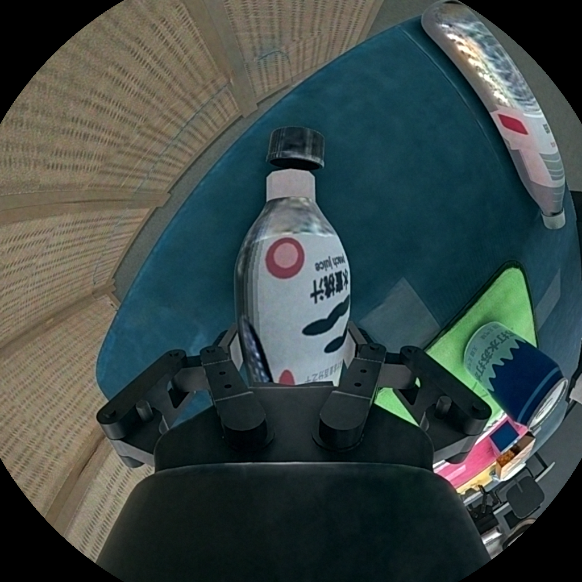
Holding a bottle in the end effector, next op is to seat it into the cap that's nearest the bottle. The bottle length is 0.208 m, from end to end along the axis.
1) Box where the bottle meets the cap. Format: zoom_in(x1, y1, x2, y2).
zoom_in(160, 120, 430, 390)
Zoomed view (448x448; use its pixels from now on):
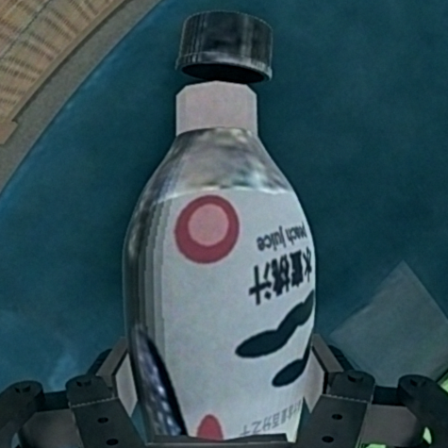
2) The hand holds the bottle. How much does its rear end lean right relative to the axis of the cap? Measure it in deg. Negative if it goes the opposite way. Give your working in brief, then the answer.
Leading end at (216, 94)
50 mm back along its center line: (218, 233)
If it were straight, that would be at (201, 230)
The difference has a component of 16.5 px right
At about 2.8 px/mm, that's 16.5 / 2.8 = 5.9 mm
Its rear end leans asin(5.9 / 50) = 7° that way, so its leading end points left
Final answer: 7
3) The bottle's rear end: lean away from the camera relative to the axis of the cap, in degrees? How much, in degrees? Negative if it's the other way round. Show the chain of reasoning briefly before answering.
If it were straight, the bottle would be seen about 79° from end-on
It's seen about 72° from end-on
Its rear end leans 79 - 72 = 7° towards the camera, so its leading end points away from the camera
Final answer: -7
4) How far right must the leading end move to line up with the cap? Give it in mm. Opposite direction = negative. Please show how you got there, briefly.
Leading end at (216, 94), cap at (223, 74)
Gap along the axis ≈ 7.5 mm
Pushed straight in, it lands at (218, 74)
Its miss has a component of 4.6 px left
Scale that way ≈ 2.84 px/mm
Offset = 4.6 / 2.84 = 1.6 mm
Final answer: 1.6
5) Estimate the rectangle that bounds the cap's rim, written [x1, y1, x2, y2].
[181, 62, 264, 83]
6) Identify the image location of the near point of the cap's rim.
(224, 63)
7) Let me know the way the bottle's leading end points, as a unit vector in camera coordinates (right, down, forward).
[-0.02, -0.98, -0.18]
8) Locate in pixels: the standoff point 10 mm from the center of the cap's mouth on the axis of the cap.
(220, 100)
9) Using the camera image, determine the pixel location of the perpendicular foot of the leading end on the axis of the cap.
(220, 94)
